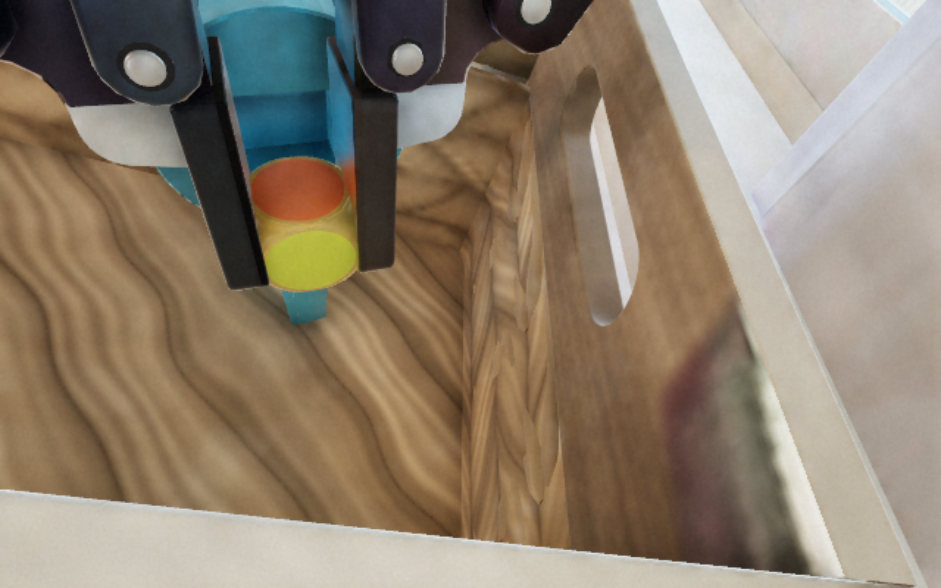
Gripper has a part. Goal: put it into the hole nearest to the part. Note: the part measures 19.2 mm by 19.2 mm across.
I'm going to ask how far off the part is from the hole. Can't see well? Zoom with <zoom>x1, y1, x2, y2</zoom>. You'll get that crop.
<zoom>120, 20, 400, 300</zoom>
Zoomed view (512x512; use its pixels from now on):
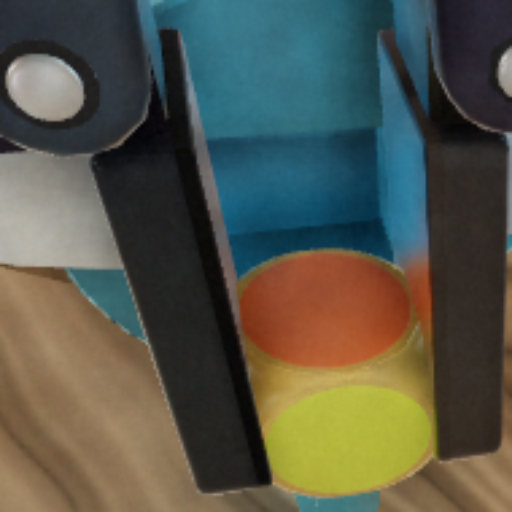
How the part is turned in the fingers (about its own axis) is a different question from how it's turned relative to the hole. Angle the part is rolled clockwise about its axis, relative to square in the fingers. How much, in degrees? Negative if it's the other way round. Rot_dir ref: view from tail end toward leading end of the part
0
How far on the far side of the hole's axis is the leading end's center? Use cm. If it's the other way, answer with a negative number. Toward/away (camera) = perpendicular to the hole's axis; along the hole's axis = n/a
-0.11
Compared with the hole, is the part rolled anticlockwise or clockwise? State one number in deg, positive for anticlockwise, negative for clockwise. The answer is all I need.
1
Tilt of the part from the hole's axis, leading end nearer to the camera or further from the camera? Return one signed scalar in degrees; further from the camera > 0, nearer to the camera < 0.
0
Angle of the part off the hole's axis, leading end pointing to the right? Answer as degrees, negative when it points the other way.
3
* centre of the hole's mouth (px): (309, 212)
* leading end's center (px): (321, 313)
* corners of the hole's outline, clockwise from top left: (197, 139), (397, 125), (400, 272), (228, 293)
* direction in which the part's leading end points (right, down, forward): [-0.32, -0.78, 0.53]
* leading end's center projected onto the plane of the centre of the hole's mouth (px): (288, 209)
